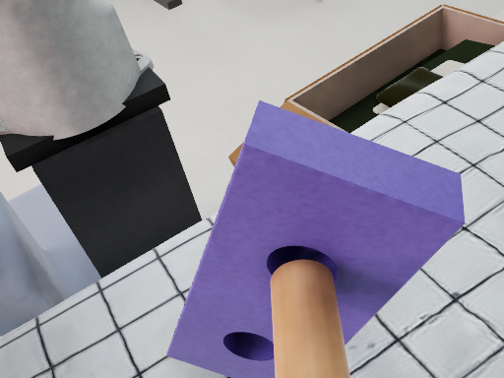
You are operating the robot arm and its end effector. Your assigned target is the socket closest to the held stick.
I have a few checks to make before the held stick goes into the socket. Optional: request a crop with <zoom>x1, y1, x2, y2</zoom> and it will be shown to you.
<zoom>230, 168, 440, 378</zoom>
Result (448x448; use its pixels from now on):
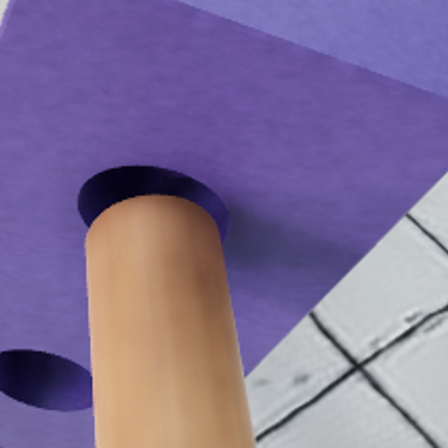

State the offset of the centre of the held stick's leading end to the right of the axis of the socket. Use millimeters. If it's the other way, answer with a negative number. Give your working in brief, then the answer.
Leading end at (151, 236), socket at (152, 214)
Gap along the axis ≈ 5.2 mm
Pushed straight in, it lands at (155, 214)
Its miss has a component of 3.0 px to the right
Scale that way ≈ 5.4 px/mm
Offset = 3.0 / 5.4 = 0.6 mm
Answer: 0.6

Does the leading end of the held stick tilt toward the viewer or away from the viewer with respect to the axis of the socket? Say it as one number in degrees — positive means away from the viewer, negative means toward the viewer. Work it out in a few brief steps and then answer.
If it were straight, the held stick would be seen about 56° from end-on
It's seen about 50° from end-on
Its rear end leans 56 - 50 = 6° toward the viewer, so its leading end points away from the viewer
Answer: 6

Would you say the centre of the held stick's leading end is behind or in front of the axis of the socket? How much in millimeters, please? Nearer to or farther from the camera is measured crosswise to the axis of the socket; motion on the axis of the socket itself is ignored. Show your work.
Leading end at (151, 236), socket at (152, 214)
Gap along the axis ≈ 5.2 mm
Pushed straight in, it lands at (155, 214)
Its miss has a component of 0.8 px toward the viewer
Scale that way ≈ 3.14 px/mm
Offset = 0.8 / 3.14 = 0.3 mm
Answer: 0.3 mm in front

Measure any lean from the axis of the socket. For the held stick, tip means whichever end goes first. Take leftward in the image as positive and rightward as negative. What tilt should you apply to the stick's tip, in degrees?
-13°

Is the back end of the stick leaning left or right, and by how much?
Right, 13°

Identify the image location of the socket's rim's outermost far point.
(145, 256)

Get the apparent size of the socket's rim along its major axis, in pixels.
155

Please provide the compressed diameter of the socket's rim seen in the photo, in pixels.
90

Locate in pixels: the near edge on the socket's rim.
(161, 167)

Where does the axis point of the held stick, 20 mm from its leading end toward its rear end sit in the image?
(162, 328)

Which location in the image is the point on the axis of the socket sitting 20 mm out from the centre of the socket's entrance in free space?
(135, 307)

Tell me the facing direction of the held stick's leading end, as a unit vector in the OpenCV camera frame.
[-0.01, -0.64, 0.77]

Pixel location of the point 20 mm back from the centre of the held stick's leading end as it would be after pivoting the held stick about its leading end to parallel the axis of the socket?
(134, 333)
